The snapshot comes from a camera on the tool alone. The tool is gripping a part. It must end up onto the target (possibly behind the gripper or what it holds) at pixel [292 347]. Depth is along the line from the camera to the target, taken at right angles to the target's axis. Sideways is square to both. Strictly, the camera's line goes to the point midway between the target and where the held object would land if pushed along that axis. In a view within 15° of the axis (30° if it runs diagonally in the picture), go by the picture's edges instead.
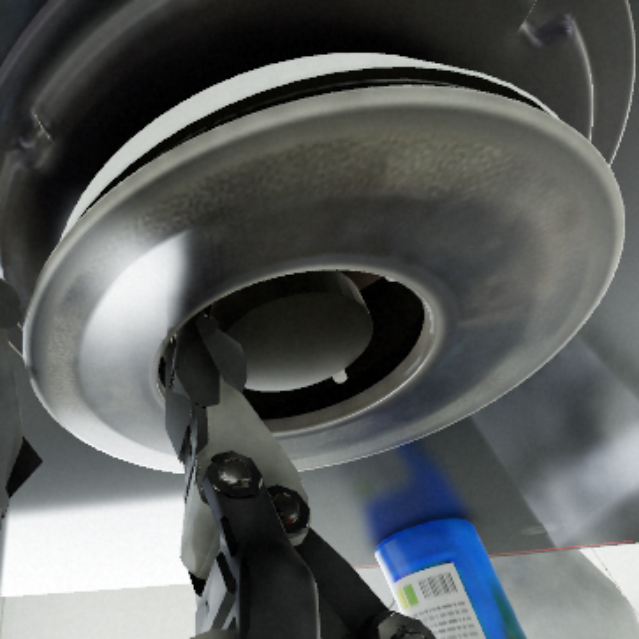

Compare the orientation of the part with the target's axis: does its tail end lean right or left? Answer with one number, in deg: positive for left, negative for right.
1.2
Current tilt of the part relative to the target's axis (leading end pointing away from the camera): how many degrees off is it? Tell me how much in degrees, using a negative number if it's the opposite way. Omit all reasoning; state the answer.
-0.9
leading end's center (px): (282, 354)
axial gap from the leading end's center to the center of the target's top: 2.4 mm
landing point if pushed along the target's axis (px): (280, 347)
